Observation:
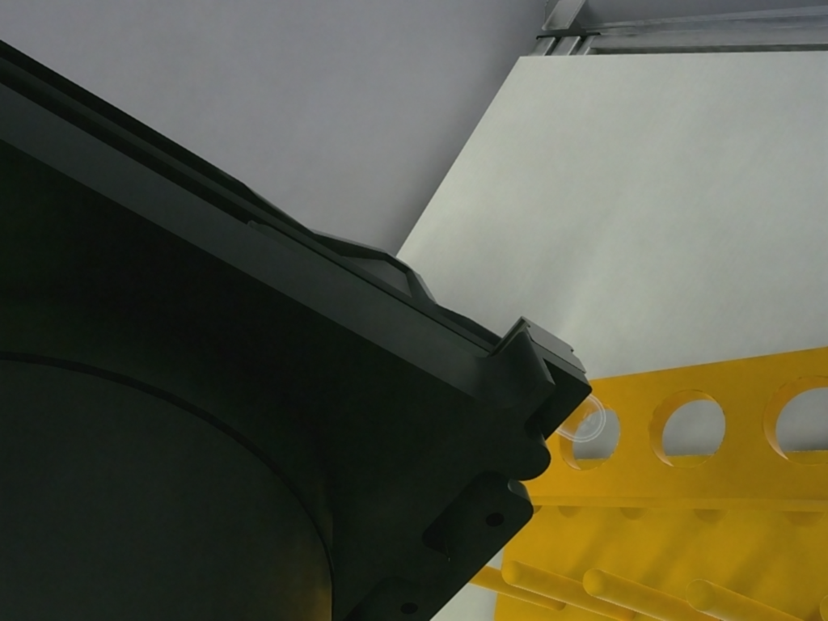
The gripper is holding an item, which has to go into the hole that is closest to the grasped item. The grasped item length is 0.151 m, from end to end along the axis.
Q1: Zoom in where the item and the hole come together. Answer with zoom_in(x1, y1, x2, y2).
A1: zoom_in(490, 330, 680, 520)
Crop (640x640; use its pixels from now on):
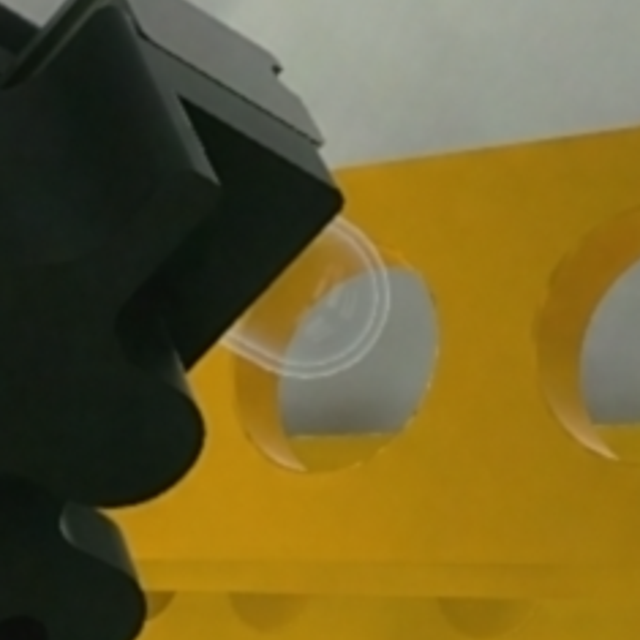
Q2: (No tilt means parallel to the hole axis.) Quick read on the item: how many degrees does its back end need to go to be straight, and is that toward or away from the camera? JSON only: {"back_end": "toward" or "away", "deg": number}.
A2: {"back_end": "toward", "deg": 12.3}
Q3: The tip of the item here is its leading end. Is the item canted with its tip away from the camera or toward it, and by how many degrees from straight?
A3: Tip toward the camera, 12.3°
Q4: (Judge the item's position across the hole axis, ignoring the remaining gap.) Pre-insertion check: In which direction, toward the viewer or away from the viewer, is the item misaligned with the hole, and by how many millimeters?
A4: Toward the viewer, 4.6 mm
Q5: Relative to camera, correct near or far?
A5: Far
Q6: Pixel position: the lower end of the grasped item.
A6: (362, 326)
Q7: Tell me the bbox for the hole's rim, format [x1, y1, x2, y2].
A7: [231, 240, 435, 470]
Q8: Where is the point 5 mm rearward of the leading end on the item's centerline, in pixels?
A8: (322, 303)
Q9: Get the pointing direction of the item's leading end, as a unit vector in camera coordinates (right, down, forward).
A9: [0.81, 0.47, 0.34]
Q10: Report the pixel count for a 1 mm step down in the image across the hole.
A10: 10.8
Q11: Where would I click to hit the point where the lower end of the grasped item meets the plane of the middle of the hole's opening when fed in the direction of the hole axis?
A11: (384, 339)
